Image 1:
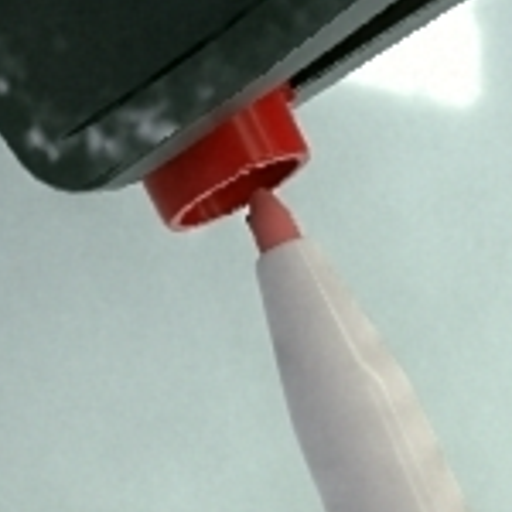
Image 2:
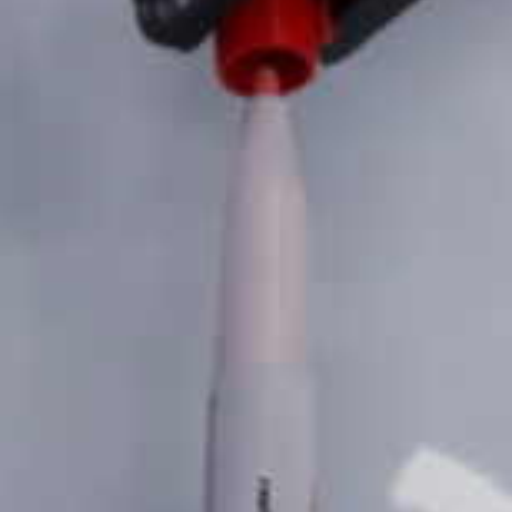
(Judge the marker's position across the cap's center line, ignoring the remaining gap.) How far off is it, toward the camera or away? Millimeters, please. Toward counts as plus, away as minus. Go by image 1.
+2 mm
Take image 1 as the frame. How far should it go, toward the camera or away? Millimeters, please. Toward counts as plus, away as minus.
-2 mm
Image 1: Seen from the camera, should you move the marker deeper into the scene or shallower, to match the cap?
Deeper
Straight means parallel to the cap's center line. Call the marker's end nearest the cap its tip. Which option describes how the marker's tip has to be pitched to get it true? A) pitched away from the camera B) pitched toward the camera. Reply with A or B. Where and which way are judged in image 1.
B
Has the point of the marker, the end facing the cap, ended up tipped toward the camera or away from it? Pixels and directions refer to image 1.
Away from it
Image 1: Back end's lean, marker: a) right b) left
b
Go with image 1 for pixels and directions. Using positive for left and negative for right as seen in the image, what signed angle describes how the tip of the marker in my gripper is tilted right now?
-4°
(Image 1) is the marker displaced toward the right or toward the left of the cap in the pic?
toward the right
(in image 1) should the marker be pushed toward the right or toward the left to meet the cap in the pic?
toward the left
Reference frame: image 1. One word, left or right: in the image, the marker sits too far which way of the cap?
right
